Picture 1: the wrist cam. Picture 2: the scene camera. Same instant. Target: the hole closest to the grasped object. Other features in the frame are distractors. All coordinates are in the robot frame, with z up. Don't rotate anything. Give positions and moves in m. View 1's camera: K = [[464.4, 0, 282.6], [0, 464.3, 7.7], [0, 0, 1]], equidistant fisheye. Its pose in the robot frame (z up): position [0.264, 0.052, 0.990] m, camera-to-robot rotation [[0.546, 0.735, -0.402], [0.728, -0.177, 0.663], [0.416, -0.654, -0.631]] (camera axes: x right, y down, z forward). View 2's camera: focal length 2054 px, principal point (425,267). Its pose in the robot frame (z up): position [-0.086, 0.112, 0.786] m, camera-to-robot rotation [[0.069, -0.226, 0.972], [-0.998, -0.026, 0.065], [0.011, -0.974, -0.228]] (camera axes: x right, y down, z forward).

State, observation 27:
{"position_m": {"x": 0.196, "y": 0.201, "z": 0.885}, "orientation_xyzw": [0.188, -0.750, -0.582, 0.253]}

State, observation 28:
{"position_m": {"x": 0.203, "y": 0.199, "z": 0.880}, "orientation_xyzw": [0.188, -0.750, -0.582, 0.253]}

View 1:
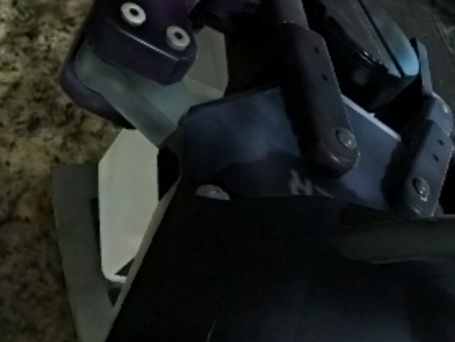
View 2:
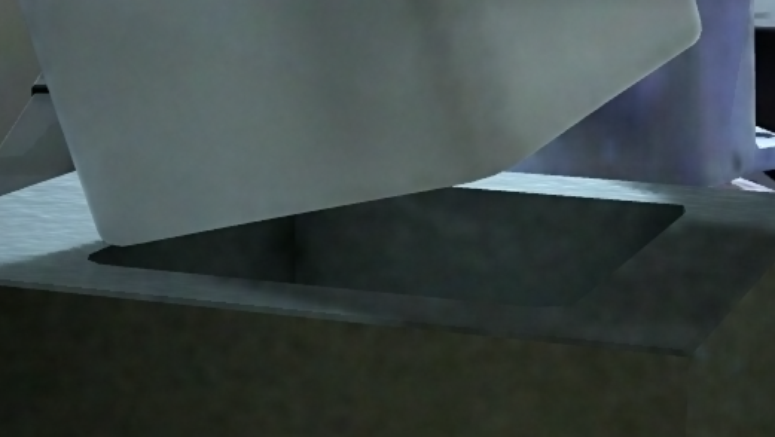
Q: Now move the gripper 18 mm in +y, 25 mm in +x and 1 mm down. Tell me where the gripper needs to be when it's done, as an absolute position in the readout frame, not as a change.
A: {"x": 0.228, "y": 0.217, "z": 0.879}
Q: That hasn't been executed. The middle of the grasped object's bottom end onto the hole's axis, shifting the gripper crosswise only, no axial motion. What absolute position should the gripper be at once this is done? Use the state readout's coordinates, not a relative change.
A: {"x": 0.207, "y": 0.200, "z": 0.880}
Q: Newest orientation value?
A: [0.188, -0.750, -0.582, 0.253]
